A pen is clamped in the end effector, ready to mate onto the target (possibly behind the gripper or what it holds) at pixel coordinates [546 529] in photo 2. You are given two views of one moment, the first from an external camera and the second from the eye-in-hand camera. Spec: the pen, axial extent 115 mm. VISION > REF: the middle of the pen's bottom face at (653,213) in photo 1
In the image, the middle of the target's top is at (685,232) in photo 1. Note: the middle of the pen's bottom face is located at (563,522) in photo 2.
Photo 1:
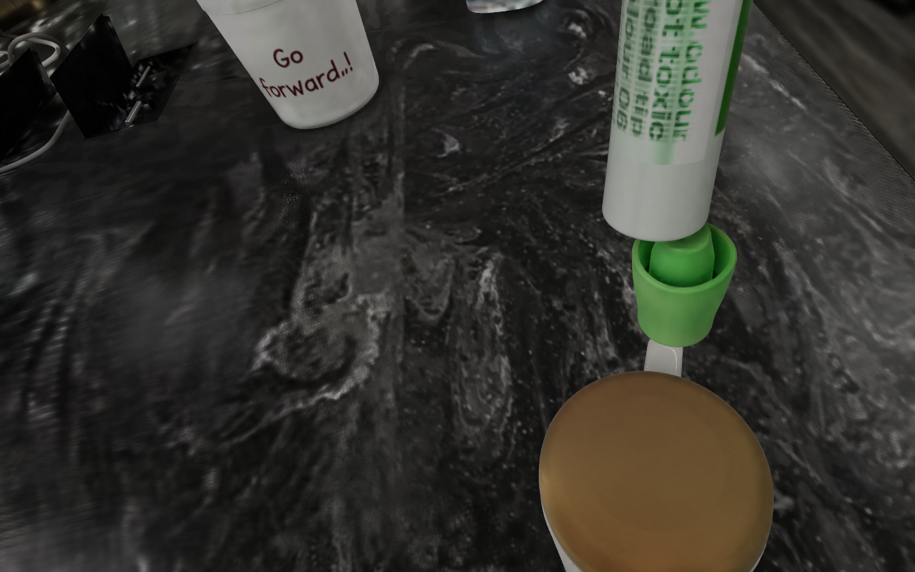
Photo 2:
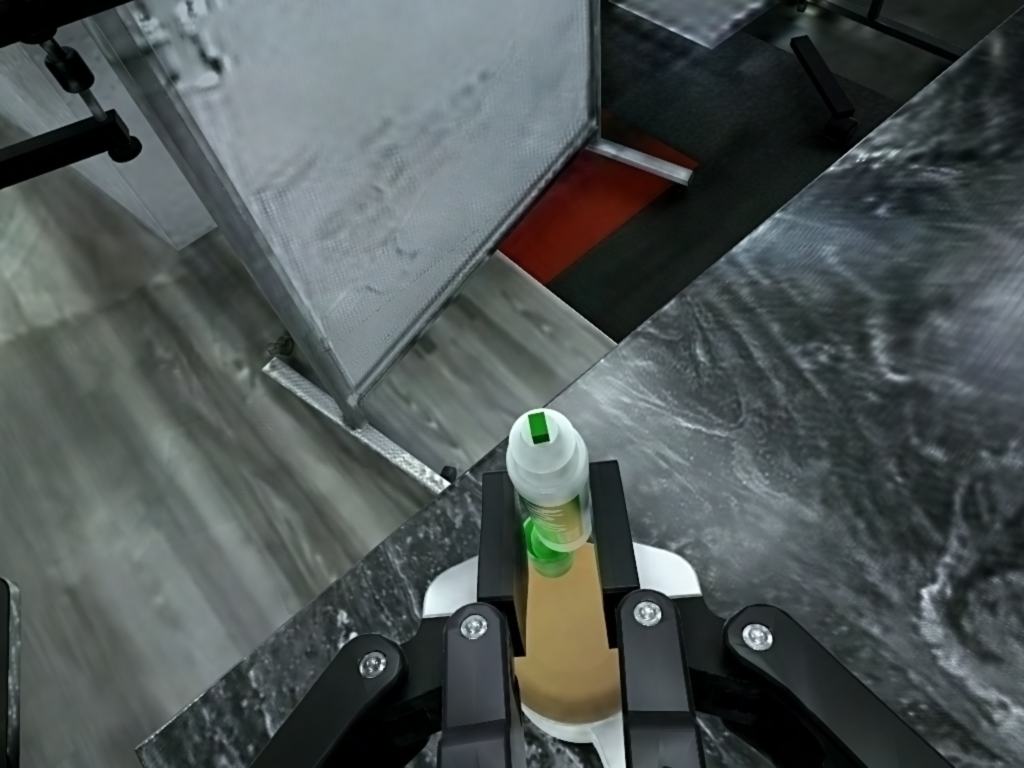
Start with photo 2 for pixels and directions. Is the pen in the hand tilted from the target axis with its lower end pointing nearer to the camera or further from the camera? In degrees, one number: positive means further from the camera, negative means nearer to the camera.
+12.1
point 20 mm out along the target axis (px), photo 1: (695,145)
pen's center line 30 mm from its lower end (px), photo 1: (678,44)
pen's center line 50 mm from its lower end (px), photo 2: (556,494)
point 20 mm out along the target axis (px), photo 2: (541,506)
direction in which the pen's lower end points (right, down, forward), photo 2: [0.11, 0.33, 0.94]
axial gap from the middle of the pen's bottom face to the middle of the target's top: 3.5 mm
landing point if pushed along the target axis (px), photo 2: (564,526)
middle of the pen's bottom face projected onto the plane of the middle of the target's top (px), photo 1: (652,226)
